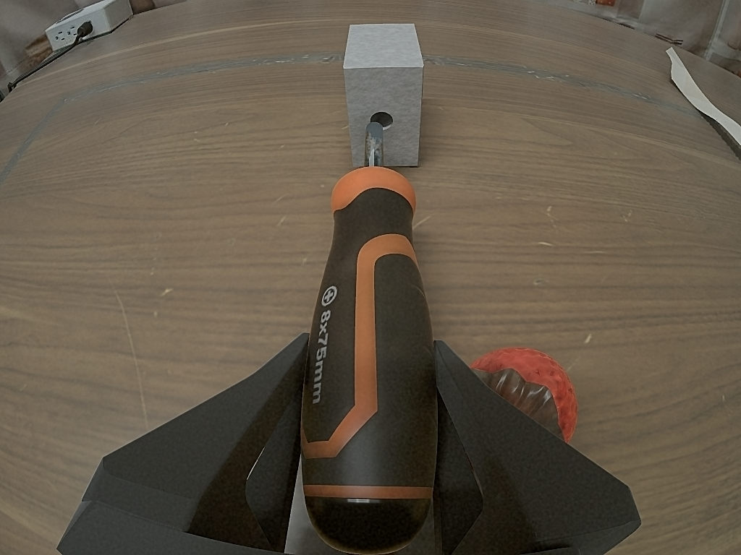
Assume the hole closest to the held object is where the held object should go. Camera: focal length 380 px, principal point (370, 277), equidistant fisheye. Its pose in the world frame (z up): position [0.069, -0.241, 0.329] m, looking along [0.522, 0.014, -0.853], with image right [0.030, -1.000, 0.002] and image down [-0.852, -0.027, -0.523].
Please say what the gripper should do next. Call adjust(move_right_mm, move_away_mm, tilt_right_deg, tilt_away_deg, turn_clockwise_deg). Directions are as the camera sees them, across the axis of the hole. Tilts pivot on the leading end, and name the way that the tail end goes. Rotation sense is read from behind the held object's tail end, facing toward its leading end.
adjust(3.5, -0.2, 0, 3, 0)
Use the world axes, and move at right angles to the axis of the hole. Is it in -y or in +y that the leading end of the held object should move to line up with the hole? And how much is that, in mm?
-y, 3.5 mm
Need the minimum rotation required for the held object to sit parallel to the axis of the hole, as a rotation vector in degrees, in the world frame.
[0, -3, 0]
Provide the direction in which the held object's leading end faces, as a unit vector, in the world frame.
[1.00, 0.02, -0.05]
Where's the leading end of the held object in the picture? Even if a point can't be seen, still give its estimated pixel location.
(374, 128)
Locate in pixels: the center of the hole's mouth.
(381, 121)
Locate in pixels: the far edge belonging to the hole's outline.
(381, 130)
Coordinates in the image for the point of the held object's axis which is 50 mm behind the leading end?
(373, 198)
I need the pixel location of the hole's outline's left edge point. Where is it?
(370, 121)
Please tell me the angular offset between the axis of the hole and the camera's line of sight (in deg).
35 degrees
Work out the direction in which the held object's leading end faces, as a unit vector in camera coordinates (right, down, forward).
[0.01, -0.82, 0.57]
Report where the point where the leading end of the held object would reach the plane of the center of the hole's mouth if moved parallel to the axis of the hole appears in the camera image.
(374, 121)
